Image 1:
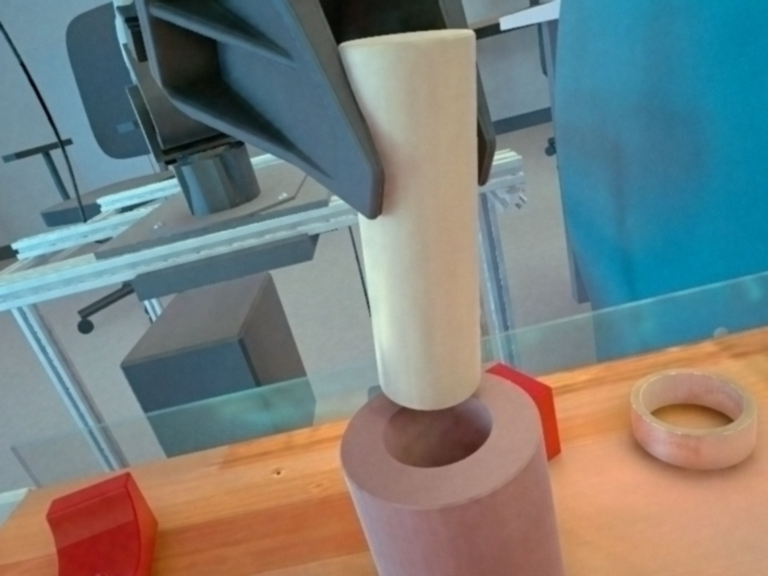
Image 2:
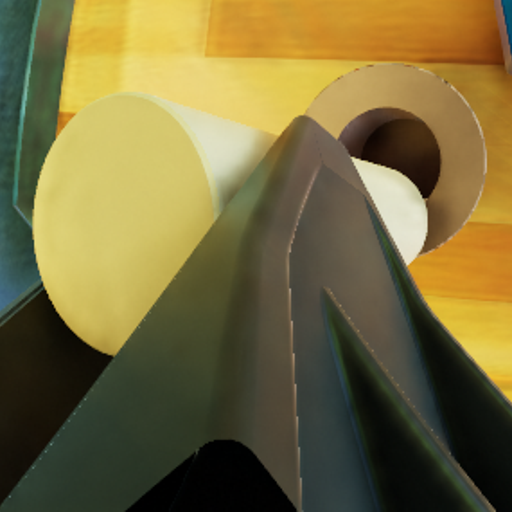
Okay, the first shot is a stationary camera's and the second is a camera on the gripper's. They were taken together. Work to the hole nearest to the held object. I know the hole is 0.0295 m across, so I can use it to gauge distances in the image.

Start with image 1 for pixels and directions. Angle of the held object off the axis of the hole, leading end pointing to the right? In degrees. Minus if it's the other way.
-7.8
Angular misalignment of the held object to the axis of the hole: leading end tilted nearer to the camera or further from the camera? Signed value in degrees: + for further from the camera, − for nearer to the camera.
5.2
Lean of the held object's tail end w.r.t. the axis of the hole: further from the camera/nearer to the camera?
Nearer
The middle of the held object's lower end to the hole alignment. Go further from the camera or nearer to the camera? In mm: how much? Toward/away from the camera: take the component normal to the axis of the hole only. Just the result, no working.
Nearer, 15.3 mm
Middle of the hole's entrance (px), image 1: (436, 427)
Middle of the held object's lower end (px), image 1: (429, 377)
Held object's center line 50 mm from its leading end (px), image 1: (417, 213)
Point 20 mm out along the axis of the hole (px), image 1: (420, 363)
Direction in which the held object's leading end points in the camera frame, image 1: [0.10, 0.88, 0.47]
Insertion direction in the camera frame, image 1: [0.24, 0.89, 0.39]
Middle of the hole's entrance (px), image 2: (385, 162)
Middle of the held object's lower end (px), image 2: (373, 222)
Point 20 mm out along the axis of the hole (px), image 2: (372, 163)
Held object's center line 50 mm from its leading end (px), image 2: (281, 226)
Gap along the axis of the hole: 5.3 mm
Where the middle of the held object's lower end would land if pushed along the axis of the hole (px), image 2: (376, 220)
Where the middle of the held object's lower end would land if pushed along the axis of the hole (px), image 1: (433, 392)
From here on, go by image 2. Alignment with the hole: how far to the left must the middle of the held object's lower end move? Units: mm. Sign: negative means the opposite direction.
-2.4
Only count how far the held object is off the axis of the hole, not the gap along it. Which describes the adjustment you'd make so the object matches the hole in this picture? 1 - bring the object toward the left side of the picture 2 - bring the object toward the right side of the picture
2
